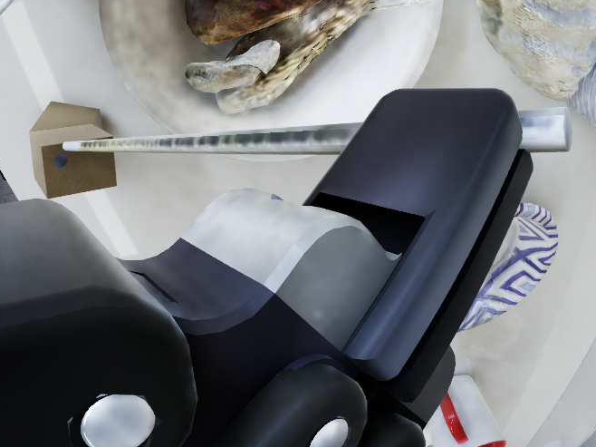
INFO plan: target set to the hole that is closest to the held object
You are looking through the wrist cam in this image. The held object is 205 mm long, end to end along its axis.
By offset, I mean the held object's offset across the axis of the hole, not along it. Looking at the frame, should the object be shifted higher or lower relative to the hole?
Lower
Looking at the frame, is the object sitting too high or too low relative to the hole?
Too high
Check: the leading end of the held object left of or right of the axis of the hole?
right
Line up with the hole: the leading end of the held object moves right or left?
left
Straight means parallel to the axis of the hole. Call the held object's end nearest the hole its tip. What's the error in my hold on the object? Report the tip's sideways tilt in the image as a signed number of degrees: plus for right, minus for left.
-3.7°
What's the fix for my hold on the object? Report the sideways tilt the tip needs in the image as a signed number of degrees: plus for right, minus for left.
3.7°
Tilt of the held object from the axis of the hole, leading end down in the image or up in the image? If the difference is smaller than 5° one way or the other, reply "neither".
down
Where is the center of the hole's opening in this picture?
(60, 160)
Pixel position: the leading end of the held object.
(66, 146)
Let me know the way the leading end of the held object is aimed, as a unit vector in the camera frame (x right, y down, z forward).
[-0.66, 0.05, 0.75]
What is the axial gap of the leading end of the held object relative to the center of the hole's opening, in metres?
0.0030 m
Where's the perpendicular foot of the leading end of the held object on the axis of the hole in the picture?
(62, 162)
